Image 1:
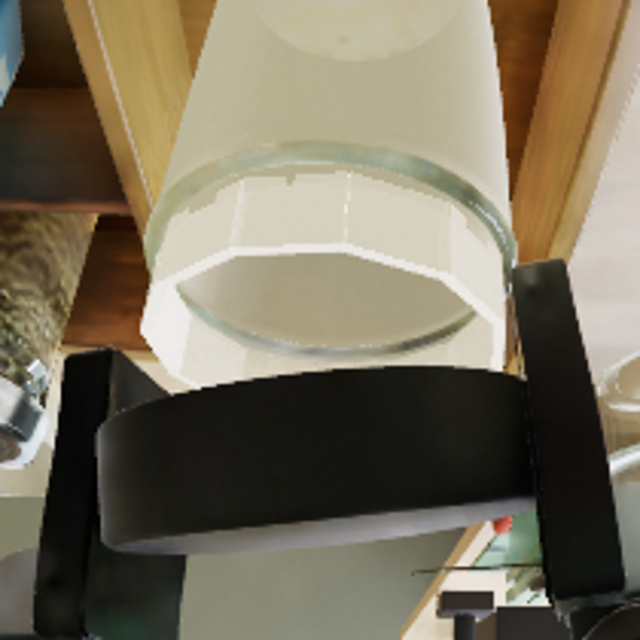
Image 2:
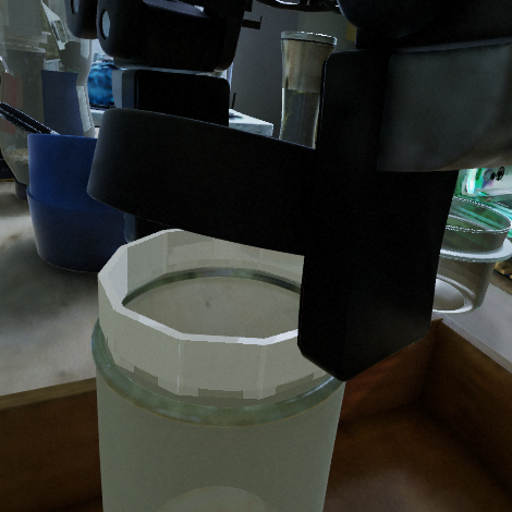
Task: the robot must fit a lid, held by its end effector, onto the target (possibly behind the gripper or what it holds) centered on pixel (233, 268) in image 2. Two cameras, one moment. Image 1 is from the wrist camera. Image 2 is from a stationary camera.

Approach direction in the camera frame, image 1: [0.05, -0.83, 0.56]
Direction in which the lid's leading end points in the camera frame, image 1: [-0.11, -0.92, 0.38]
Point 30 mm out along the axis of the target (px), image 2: (248, 97)
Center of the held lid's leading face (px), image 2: (242, 222)
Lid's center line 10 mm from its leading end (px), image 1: (324, 508)
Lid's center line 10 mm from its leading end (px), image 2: (255, 166)

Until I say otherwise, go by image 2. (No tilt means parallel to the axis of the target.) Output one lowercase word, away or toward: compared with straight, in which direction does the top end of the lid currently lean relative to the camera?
away

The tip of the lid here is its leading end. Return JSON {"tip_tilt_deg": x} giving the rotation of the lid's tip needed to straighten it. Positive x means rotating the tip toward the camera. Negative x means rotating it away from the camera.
{"tip_tilt_deg": -13}
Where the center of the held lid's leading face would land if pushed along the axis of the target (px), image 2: (238, 268)
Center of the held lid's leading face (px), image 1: (316, 424)
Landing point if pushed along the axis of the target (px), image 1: (322, 357)

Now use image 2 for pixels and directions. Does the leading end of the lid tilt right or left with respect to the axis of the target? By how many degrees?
8 degrees left
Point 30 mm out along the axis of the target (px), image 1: (302, 599)
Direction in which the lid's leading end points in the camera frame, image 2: [-0.23, 0.97, 0.10]

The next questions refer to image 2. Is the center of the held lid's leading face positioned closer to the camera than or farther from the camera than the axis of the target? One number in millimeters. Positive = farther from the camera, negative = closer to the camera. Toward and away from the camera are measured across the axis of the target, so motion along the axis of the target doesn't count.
0.3
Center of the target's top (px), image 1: (322, 353)
